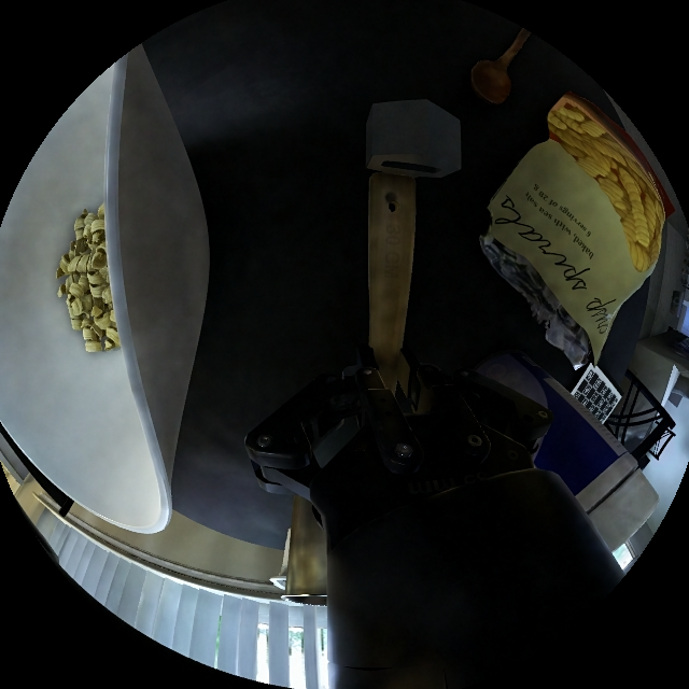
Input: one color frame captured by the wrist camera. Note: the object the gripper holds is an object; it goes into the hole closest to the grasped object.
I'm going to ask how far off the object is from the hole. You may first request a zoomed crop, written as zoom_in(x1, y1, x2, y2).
zoom_in(280, 130, 510, 360)
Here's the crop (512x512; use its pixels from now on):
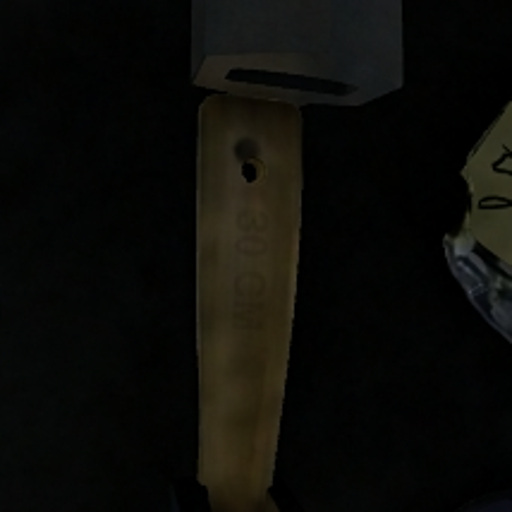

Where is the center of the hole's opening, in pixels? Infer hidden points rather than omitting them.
(292, 81)

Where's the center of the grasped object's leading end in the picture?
(249, 98)

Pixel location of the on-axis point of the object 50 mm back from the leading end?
(244, 290)

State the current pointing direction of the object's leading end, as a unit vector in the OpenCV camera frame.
[0.01, -0.90, -0.44]

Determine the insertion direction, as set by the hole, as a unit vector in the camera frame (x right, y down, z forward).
[0.02, -0.90, -0.43]

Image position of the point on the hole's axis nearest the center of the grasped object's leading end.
(292, 85)

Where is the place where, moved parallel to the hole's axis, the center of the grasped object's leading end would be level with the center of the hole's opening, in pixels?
(249, 95)

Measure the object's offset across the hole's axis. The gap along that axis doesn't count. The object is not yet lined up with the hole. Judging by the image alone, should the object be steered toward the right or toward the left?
Toward the right

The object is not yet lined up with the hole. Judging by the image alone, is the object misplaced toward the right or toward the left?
Toward the left

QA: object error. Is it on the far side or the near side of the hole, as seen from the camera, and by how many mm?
Far side, 15.7 mm

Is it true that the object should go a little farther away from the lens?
No

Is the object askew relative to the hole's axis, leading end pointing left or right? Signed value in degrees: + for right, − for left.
-1
